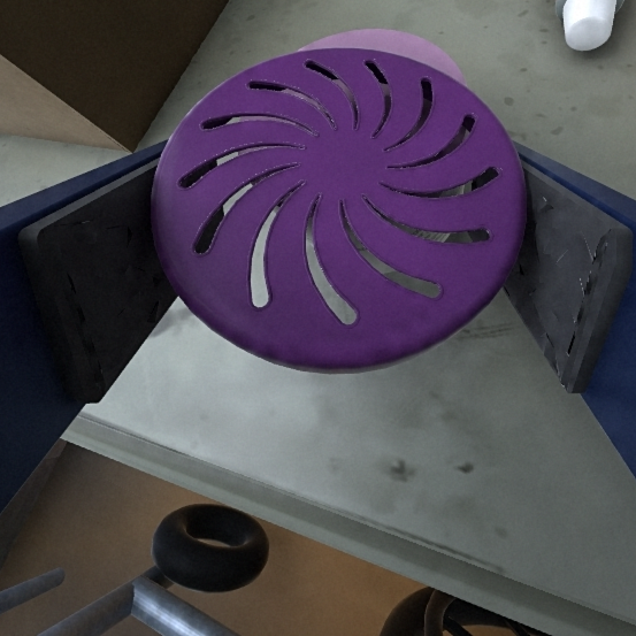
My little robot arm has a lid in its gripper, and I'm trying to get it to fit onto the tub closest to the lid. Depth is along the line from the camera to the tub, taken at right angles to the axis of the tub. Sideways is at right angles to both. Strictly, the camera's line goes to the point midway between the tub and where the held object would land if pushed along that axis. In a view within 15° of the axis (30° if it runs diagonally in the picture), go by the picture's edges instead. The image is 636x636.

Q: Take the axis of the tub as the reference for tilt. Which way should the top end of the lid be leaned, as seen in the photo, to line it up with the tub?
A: Left
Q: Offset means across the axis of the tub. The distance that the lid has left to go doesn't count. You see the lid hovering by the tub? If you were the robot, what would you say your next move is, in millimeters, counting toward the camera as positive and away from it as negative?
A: -24.9 mm
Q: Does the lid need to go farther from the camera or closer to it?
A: Farther from the camera, by 24.9 mm.
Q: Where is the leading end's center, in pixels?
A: (344, 188)
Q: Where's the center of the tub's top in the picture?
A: (347, 110)
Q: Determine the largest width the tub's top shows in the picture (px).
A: 239
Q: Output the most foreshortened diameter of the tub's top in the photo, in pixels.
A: 181
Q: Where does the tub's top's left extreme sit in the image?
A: (237, 157)
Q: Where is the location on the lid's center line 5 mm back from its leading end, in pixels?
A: (344, 173)
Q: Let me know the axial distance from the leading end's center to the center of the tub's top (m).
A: 0.0077
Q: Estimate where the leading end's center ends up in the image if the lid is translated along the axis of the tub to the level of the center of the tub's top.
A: (354, 206)
